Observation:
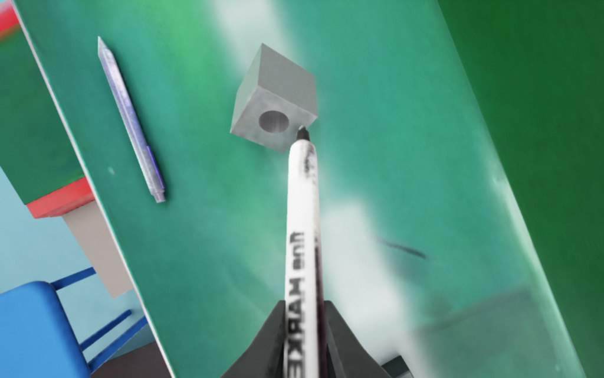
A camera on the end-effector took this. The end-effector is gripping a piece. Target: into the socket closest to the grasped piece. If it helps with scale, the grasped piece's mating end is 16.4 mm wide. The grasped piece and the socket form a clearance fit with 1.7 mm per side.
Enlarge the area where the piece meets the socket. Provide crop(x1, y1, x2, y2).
crop(230, 90, 360, 220)
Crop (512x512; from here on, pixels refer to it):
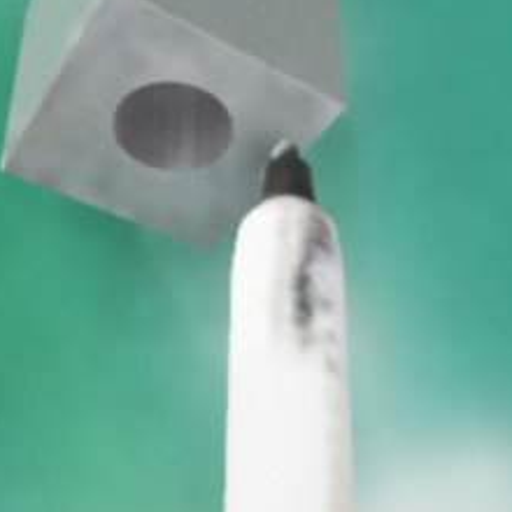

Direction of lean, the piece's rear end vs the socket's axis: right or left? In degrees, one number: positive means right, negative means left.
-1

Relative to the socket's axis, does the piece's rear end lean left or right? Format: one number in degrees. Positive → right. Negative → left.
-1

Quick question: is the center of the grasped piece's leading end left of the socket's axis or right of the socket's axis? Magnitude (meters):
0.0183 m right

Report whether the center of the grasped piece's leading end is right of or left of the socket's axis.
Right

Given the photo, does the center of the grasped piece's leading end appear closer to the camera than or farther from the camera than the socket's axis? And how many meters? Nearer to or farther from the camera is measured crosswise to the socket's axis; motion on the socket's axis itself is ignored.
0.0015 m closer
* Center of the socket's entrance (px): (173, 129)
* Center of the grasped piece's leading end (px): (286, 143)
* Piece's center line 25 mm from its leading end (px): (287, 266)
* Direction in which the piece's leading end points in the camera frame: [-0.01, -0.86, 0.51]
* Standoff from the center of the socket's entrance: 0.0042 m
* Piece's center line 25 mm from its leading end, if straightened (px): (290, 267)
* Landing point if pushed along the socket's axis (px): (285, 125)
